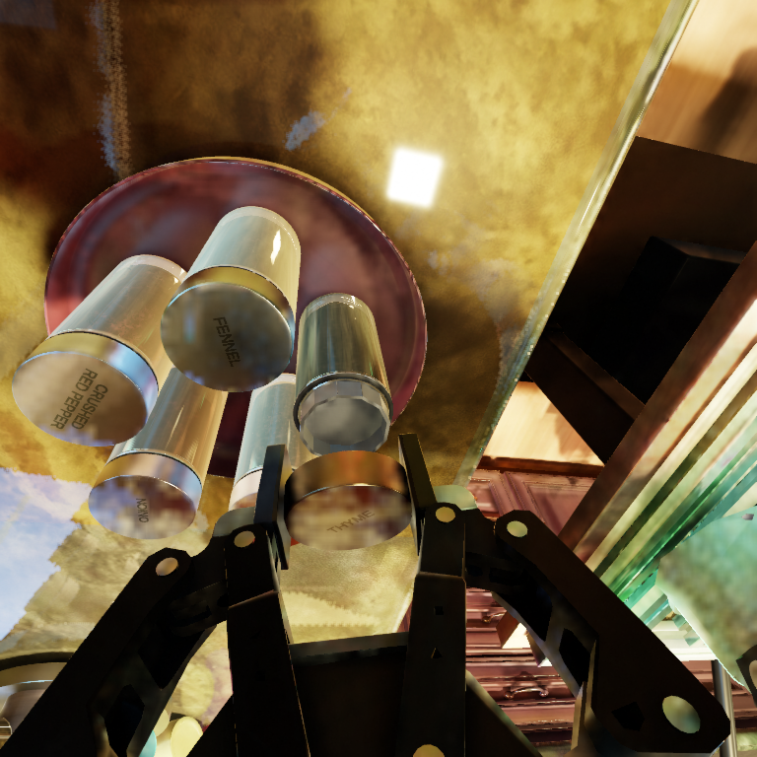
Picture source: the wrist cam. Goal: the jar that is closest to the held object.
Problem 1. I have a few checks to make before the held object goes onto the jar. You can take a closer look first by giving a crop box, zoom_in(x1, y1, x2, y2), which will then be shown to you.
zoom_in(230, 310, 490, 570)
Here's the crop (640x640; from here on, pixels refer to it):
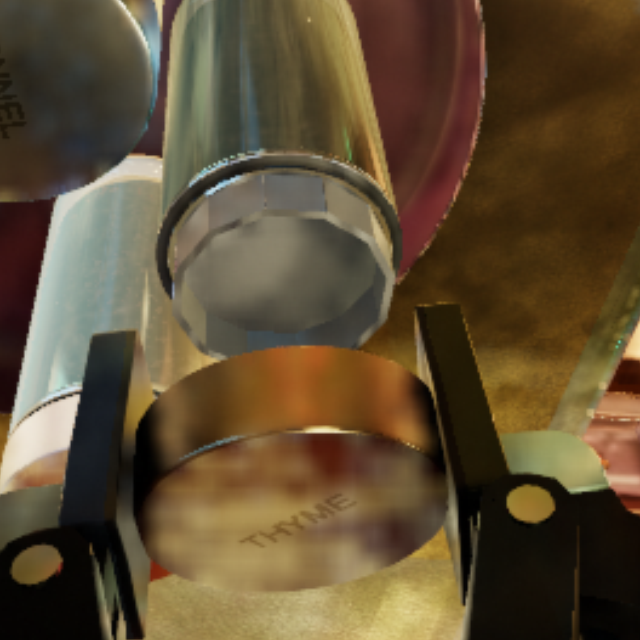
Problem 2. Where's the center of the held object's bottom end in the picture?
(289, 437)
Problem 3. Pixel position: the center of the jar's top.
(283, 296)
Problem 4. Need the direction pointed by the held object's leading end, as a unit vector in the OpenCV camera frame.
[-0.12, -0.70, 0.71]
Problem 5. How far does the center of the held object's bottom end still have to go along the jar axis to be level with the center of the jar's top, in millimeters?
32.2 mm
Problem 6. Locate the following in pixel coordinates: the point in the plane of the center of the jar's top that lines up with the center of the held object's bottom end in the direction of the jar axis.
(279, 285)
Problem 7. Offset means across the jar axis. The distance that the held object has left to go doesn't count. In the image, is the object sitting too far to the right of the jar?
No
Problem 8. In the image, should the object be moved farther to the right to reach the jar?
Yes
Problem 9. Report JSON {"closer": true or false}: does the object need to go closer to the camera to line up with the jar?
{"closer": false}
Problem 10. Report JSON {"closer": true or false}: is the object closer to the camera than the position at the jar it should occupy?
{"closer": true}
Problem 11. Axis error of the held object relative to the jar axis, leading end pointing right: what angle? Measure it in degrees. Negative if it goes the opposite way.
-1
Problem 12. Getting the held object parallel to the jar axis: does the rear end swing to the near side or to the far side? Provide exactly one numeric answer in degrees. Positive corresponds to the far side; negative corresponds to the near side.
-9
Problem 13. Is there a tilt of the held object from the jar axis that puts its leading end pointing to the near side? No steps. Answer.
yes
